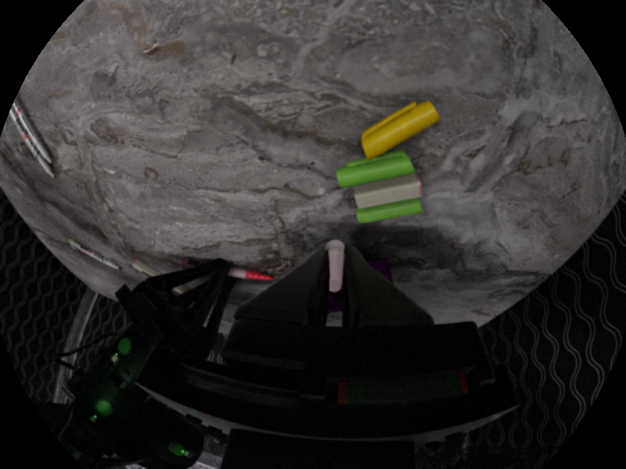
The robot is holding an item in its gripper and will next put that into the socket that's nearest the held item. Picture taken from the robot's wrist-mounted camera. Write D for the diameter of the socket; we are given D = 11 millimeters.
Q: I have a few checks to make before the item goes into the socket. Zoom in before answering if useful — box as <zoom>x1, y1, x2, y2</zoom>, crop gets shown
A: <zoom>280, 220, 380, 320</zoom>
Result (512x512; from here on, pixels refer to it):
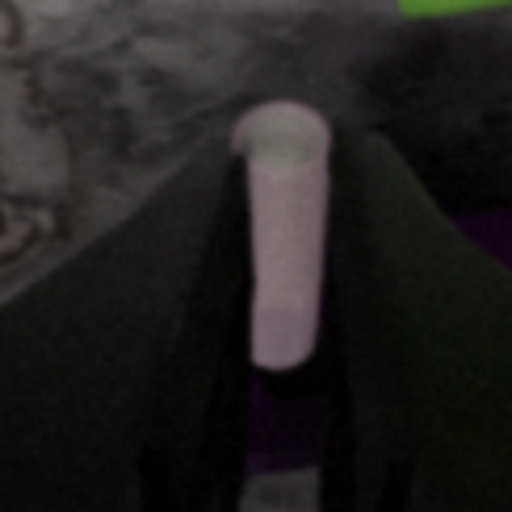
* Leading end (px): [276, 335]
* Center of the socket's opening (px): [293, 364]
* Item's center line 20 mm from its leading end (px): [279, 250]
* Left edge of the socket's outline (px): [253, 365]
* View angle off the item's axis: 30°
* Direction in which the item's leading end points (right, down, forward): [0.06, 0.68, 0.73]
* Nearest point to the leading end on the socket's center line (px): [295, 351]
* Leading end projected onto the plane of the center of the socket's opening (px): [276, 348]
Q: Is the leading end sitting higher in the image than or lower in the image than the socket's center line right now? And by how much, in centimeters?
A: 0.2 cm higher
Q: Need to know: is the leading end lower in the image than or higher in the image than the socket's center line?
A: Higher
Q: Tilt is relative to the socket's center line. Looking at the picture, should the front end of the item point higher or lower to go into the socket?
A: higher
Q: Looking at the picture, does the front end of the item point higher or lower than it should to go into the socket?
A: lower
